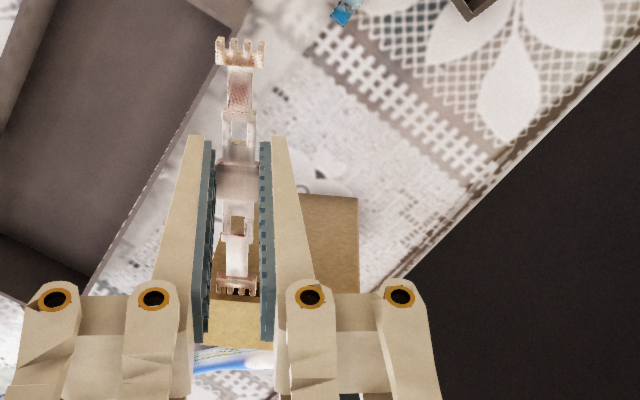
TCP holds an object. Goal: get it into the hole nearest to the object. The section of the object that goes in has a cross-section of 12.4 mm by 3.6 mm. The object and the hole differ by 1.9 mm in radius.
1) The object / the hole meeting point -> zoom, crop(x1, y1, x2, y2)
crop(160, 180, 320, 340)
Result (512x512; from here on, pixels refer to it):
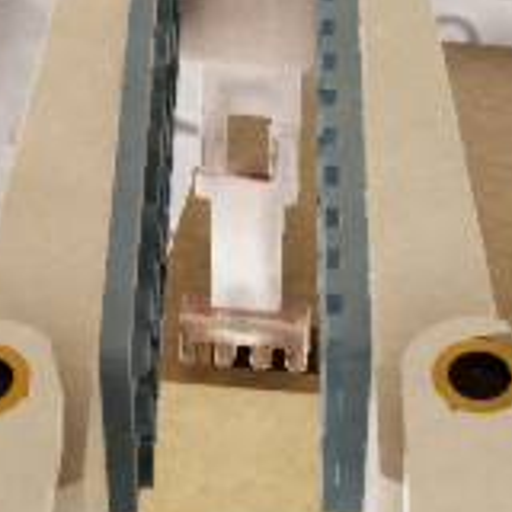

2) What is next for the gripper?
Shift the object 4.0 mm to the right and 2.4 mm further from the camera. Then push it straight in.
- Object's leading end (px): (244, 358)
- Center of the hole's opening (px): (284, 348)
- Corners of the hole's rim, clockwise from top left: (211, 319), (368, 332), (360, 377), (199, 364)
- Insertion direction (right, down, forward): [-0.07, 0.86, 0.51]
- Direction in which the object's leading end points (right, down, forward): [-0.08, 0.86, 0.51]

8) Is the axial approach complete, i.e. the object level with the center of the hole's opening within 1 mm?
Yes
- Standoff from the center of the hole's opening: 0.6 mm
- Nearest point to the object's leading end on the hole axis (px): (285, 343)
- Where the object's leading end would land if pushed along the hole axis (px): (244, 362)
